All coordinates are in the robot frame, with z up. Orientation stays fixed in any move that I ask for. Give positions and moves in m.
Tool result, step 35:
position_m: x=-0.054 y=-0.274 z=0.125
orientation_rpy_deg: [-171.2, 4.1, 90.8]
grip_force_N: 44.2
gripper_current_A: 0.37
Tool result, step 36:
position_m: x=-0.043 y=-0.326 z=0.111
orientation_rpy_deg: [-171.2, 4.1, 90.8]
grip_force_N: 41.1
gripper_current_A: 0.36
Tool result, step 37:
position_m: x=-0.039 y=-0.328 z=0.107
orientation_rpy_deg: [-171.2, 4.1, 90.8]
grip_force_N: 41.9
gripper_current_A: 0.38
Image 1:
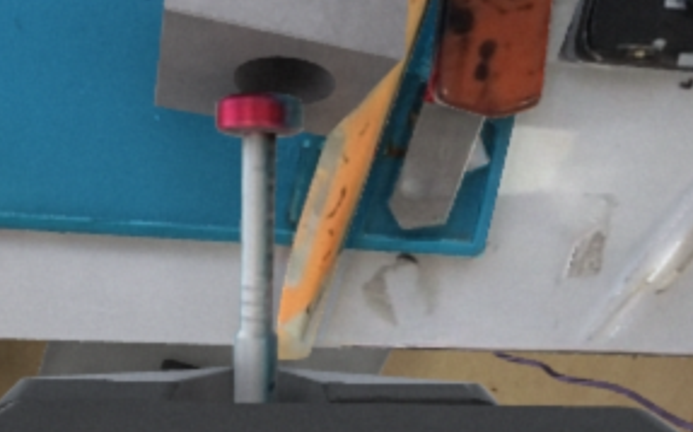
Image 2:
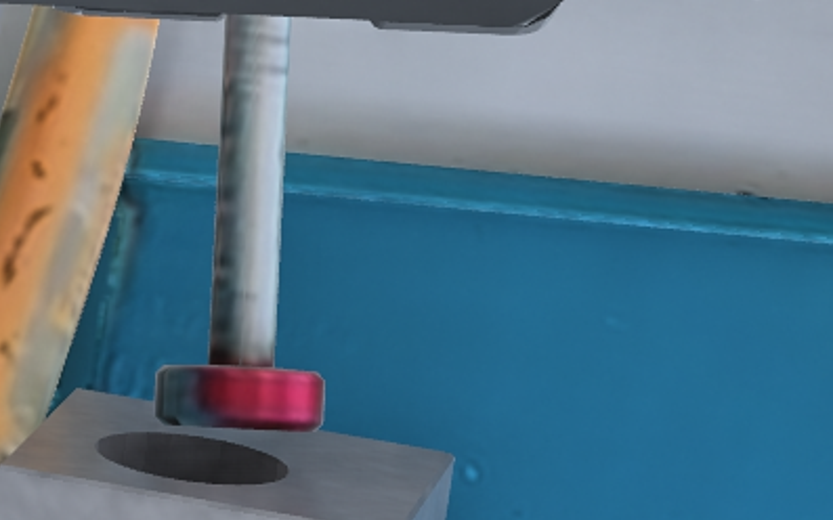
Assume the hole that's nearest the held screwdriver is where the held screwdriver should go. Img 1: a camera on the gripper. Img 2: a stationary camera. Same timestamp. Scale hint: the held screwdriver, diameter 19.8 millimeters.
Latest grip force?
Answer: 41.9 N

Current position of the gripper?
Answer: x=-0.039 y=-0.328 z=0.107
